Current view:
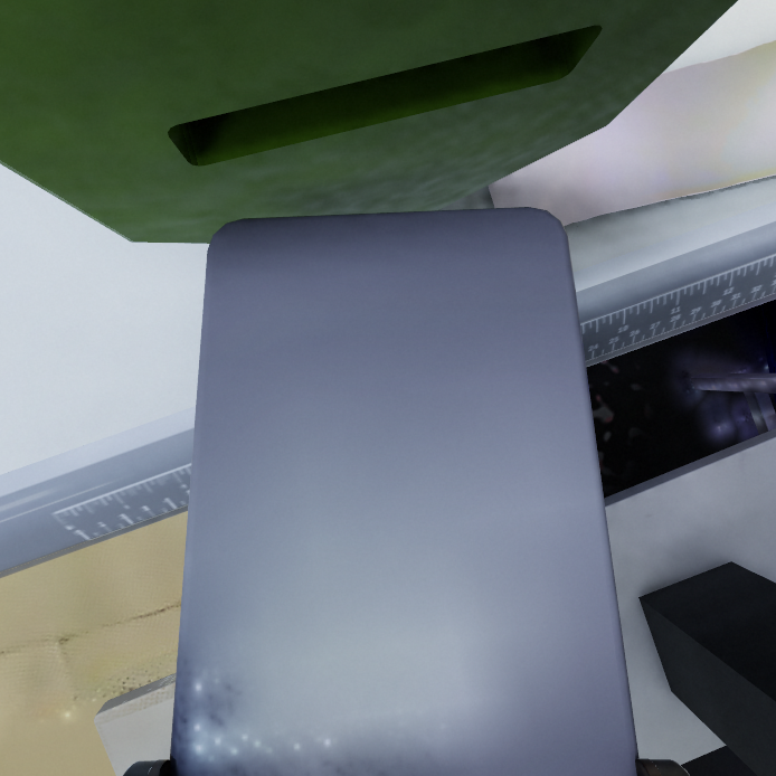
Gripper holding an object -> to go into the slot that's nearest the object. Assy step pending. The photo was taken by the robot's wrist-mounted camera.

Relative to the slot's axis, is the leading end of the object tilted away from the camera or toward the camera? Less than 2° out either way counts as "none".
Away

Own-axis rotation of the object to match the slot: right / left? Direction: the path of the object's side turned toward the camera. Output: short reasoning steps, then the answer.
Across its leading end, its midline runs from (231, 231) to (540, 218)
Matched to the slot, that would run from (229, 226) to (537, 222)
So it's rolled about 3° left
Answer: Right

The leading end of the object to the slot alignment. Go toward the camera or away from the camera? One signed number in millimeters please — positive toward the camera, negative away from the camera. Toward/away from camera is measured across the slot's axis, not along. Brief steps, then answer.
Leading end at (383, 224), slot at (385, 100)
Gap along the axis ≈ 17.9 mm
Pushed straight in, it lands at (364, 149)
Its miss has a component of 39.1 px away from the camera
Scale that way ≈ 2.34 px/mm
Offset = 39.1 / 2.34 = 16.7 mm
Answer: 16.7

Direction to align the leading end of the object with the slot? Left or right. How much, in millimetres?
Right, 6.7 mm

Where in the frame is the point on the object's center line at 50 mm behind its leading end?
(389, 440)

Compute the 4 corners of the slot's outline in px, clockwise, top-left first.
(162, 128), (608, 21), (566, 78), (192, 168)

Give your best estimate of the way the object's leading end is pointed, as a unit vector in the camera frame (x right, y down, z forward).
[-0.02, -0.97, 0.24]

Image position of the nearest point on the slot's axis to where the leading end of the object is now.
(408, 191)
